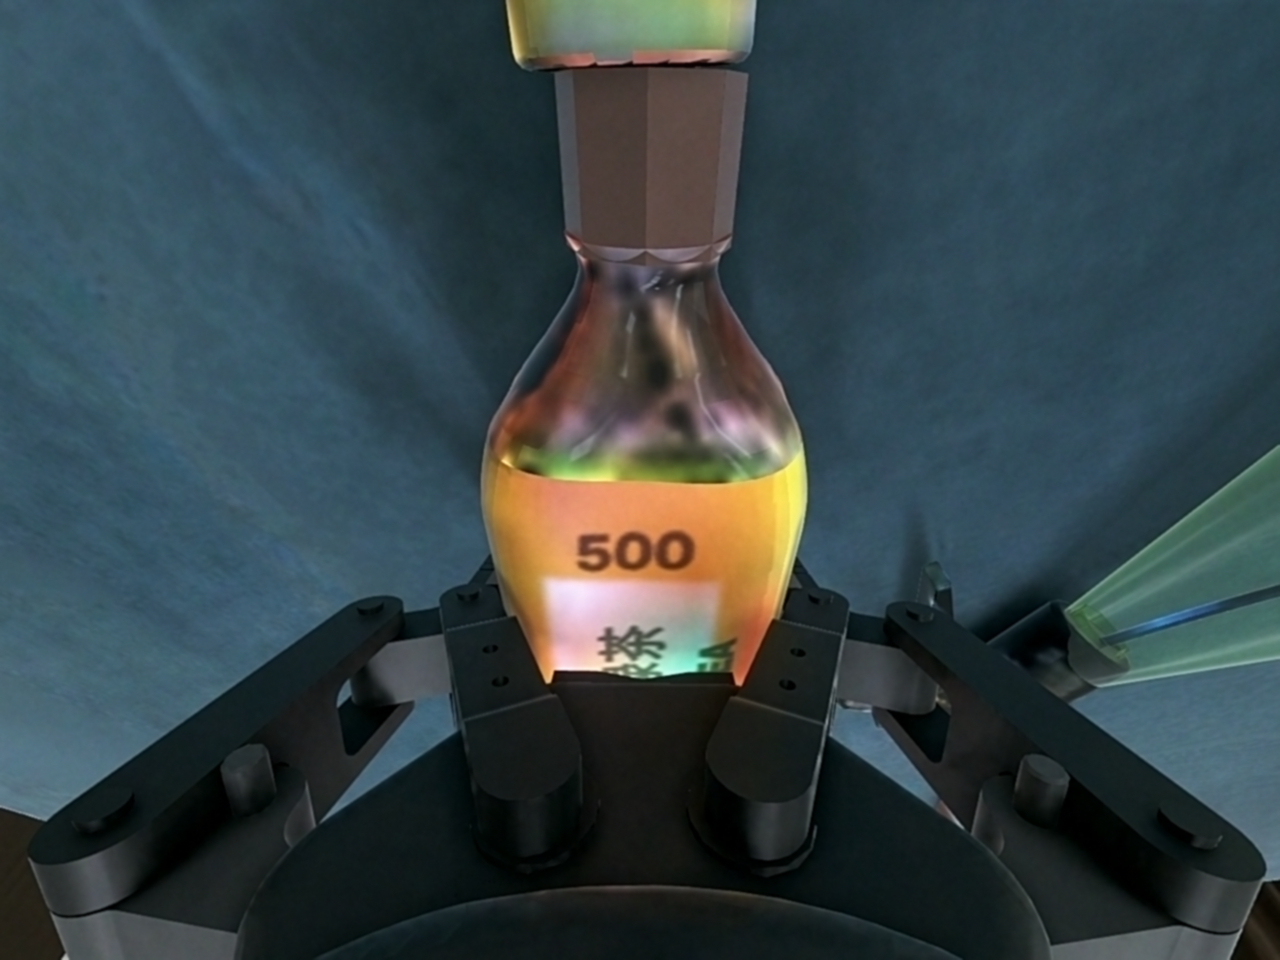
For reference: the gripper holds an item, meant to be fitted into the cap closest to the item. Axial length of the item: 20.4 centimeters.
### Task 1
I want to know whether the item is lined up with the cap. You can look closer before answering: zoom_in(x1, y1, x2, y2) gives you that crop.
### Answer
zoom_in(310, 0, 920, 610)
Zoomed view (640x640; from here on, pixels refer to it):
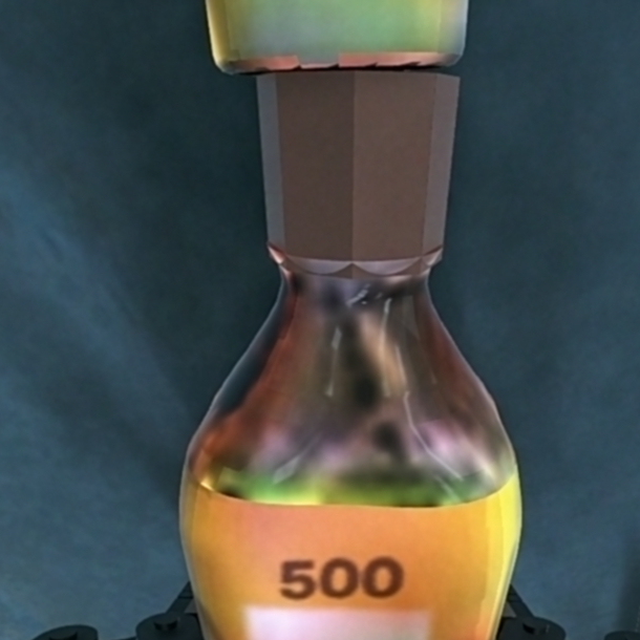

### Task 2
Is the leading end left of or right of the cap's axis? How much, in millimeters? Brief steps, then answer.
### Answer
Leading end at (357, 76), cap at (339, 70)
Gap along the axis ≈ 0.7 mm
Pushed straight in, it lands at (357, 69)
Its miss has a component of 18.3 px right
Scale that way ≈ 7.38 px/mm
Offset = 18.3 / 7.38 = 2.5 mm
Final answer: Right, 2.5 mm

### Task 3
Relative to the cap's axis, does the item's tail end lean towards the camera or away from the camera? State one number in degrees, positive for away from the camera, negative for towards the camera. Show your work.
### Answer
If it were straight, the item would be seen about 89° from end-on
It's seen about 88° from end-on
Its tail end leans 89 - 88 = 1° towards the camera, so its leading end points away from the camera
Final answer: -1

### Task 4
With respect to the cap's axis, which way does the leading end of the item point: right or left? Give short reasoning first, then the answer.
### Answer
Leading end at (357, 76)
50 mm back along its center line: (352, 410)
If it were straight, that would be at (361, 407)
The difference has a component of 9.0 px left
At about 5.23 px/mm, that's 9.0 / 5.23 = 1.7 mm
Its tail end leans asin(1.7 / 50) = 2° that way, so its leading end points right
Final answer: Right

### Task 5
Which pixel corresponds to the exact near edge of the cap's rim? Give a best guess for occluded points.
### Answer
(337, 65)

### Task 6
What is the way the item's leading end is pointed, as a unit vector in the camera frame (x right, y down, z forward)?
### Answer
[0.01, -0.81, -0.59]

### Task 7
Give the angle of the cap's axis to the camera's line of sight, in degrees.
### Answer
88°

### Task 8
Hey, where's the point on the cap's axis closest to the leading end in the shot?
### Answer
(339, 77)

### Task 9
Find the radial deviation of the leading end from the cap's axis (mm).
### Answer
2.5 mm
